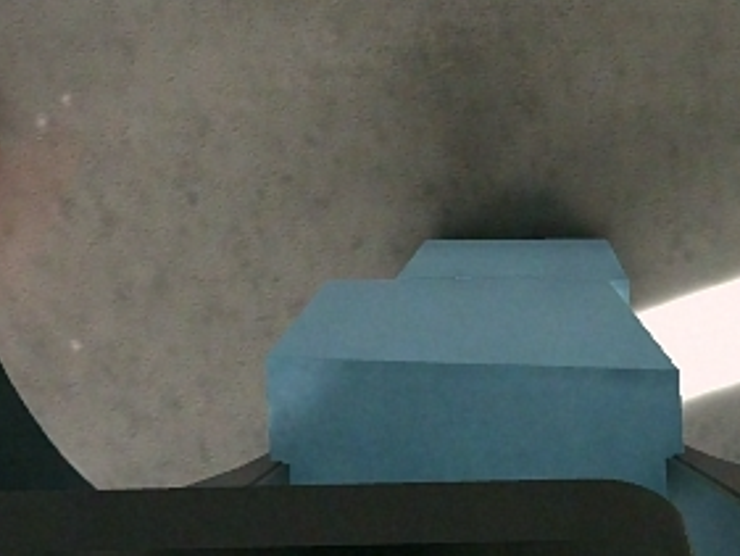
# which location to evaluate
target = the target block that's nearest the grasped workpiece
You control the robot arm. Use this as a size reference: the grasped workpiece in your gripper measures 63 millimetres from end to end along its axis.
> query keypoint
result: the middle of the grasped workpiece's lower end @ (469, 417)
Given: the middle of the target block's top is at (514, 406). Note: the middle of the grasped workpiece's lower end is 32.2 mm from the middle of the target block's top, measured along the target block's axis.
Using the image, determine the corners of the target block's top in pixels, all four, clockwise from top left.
(394, 276), (629, 274), (640, 542), (400, 537)

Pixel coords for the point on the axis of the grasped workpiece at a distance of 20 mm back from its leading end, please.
(470, 455)

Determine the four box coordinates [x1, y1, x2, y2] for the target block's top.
[394, 274, 640, 542]

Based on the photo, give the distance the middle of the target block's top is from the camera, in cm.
22.7 cm

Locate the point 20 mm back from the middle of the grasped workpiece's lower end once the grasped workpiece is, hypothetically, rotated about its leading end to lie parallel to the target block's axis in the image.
(461, 457)

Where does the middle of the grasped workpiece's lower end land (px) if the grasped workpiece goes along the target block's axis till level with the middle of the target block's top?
(479, 369)

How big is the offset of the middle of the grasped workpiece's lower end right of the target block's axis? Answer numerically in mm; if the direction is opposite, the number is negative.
-10

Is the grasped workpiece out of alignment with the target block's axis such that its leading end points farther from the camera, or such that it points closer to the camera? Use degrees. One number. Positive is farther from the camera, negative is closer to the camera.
+2

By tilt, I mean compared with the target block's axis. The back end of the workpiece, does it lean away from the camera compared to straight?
No

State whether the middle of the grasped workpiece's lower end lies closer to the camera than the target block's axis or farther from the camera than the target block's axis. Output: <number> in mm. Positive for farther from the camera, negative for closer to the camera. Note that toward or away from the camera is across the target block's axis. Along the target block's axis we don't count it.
-8

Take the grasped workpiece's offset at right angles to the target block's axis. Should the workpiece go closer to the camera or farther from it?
Farther
